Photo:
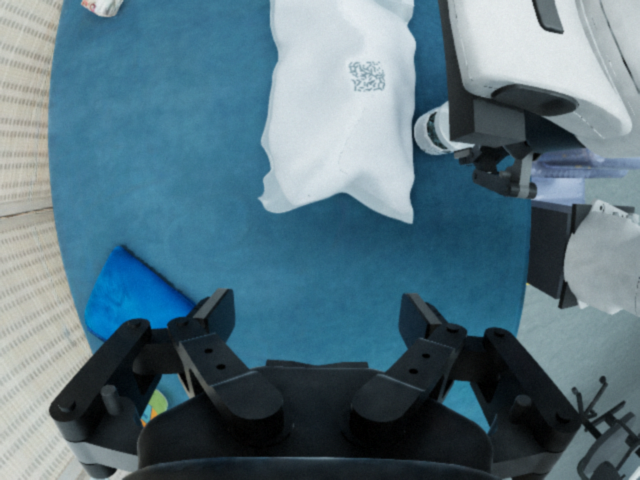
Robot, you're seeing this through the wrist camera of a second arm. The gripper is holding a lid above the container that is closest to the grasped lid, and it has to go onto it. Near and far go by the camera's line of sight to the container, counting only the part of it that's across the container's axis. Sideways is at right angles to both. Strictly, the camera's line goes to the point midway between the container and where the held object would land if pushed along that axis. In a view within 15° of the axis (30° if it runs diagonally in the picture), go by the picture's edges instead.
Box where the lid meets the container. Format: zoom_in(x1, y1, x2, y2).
zoom_in(410, 70, 520, 180)
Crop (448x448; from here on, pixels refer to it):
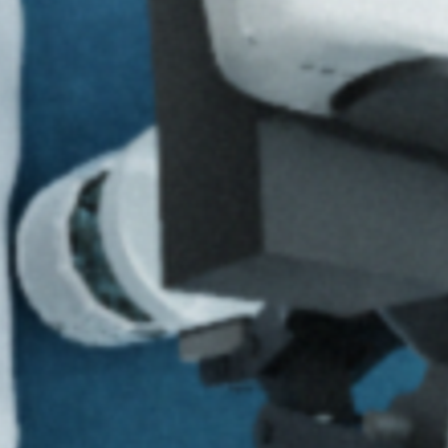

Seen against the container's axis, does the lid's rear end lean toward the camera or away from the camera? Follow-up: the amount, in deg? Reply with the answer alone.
Toward, 2.1°

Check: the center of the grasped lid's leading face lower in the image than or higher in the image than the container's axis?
Lower

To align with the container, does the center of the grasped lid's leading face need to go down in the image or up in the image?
Up

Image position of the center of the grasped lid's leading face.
[201, 229]

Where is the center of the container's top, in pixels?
[144, 242]

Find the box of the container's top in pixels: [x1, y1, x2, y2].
[64, 157, 220, 329]

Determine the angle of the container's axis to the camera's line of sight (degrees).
26.2°

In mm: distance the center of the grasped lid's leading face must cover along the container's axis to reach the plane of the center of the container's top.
Unclear at this size: roughly 3 to 38 mm. A closer look would help.

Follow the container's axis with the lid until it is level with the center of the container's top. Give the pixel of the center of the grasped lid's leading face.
[155, 245]
